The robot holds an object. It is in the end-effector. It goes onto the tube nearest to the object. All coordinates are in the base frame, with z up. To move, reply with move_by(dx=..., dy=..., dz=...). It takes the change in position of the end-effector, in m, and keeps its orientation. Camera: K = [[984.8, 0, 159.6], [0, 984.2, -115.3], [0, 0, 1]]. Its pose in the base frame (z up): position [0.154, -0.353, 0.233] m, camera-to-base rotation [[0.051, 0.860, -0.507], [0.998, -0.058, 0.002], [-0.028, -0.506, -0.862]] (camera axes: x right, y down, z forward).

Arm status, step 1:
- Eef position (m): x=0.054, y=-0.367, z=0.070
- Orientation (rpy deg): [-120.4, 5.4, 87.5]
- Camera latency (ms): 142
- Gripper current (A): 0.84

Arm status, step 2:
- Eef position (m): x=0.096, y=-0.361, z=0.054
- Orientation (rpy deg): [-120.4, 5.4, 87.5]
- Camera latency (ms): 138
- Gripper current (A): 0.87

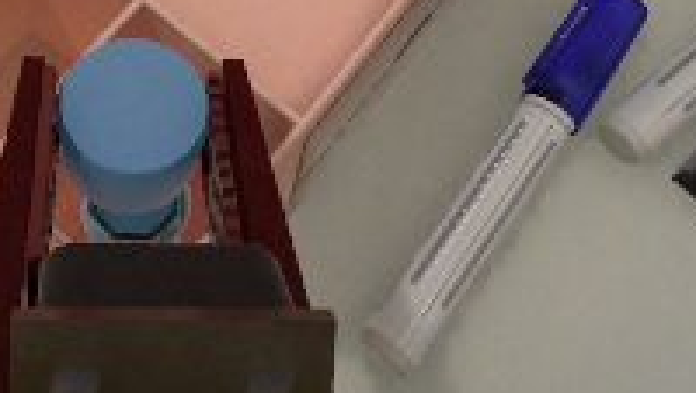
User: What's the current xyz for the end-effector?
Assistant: x=0.096, y=-0.361, z=0.054

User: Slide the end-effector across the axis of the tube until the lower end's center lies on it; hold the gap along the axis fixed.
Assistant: move_by(dx=0.002, dy=0.000, dz=0.000)

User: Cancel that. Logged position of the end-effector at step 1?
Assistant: x=0.054, y=-0.367, z=0.070
